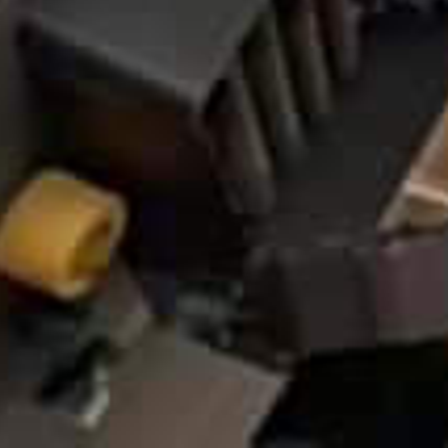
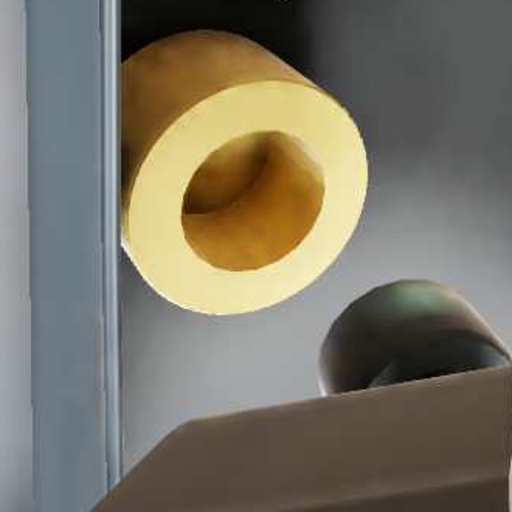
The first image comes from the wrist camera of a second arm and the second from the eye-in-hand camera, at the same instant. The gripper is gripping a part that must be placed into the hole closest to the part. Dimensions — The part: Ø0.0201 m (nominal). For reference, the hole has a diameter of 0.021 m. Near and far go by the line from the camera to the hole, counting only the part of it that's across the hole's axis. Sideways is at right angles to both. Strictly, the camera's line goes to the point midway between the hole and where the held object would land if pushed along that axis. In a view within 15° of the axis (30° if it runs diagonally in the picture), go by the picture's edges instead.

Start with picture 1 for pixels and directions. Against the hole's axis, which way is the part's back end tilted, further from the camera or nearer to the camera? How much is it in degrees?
further, 9°
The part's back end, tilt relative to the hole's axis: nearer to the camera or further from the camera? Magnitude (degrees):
further, 9°
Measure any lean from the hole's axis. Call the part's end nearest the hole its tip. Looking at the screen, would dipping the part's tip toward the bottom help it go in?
No
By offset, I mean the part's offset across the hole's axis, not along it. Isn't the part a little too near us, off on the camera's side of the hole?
Yes
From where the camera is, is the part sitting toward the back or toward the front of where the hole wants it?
front
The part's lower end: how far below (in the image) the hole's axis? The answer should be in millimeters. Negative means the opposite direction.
+4.4
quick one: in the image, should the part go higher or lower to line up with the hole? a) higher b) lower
a
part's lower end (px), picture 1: [179, 303]
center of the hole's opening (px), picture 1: [92, 249]
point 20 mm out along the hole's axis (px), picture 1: [158, 278]
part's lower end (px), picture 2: [399, 354]
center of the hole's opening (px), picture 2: [255, 203]
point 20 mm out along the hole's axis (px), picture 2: [323, 272]
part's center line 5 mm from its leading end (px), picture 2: [412, 375]
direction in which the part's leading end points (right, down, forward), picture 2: [-0.31, -0.33, 0.89]
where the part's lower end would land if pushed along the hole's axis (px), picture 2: [288, 239]
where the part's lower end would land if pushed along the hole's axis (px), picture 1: [78, 258]
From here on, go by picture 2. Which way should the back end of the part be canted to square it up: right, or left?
It should be canted right.
